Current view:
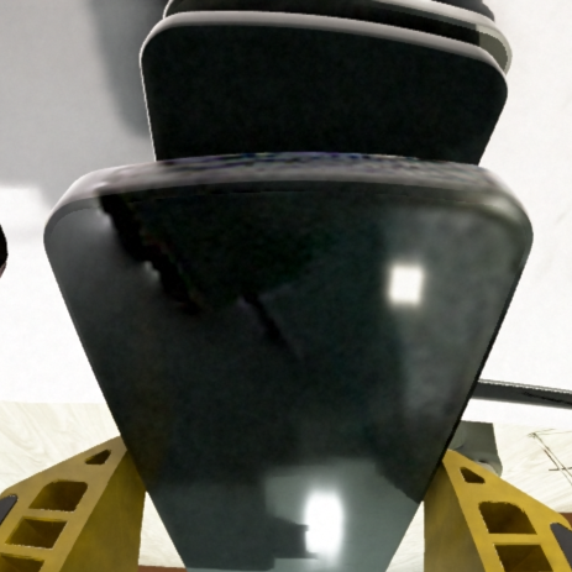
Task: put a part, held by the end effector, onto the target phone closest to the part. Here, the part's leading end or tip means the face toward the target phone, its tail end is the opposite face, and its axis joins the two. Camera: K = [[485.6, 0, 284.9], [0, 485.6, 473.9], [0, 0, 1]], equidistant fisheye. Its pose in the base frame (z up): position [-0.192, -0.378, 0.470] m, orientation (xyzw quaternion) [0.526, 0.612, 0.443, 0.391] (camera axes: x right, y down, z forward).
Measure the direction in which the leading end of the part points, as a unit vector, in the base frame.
[0.24, 0.05, -0.97]
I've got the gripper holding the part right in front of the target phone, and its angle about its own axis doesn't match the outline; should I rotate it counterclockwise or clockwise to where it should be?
Rotate it 3.8° clockwise.
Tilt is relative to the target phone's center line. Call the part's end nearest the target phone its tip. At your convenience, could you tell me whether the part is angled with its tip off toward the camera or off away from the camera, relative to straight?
Away
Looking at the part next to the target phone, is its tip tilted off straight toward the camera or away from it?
Its tip is tilted off away from the camera.
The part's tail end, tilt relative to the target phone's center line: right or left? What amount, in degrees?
0.9° left
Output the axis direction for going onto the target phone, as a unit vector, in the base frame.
[0.00, 0.00, -1.00]
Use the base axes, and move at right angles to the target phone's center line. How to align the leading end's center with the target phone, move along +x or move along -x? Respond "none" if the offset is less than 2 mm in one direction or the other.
-x
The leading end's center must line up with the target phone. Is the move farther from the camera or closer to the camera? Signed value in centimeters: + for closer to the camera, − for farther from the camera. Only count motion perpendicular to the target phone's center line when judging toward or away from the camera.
+0.4
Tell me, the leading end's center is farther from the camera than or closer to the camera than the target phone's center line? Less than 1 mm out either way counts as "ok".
farther
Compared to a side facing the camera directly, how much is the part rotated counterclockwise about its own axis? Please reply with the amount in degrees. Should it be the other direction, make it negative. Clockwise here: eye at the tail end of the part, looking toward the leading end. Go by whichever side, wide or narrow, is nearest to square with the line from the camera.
+1.2
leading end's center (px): (285, 444)
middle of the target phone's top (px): (300, 288)
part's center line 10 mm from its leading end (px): (284, 477)
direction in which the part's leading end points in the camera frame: [0.03, -0.85, 0.52]
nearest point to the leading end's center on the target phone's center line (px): (300, 438)
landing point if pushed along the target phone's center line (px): (287, 297)
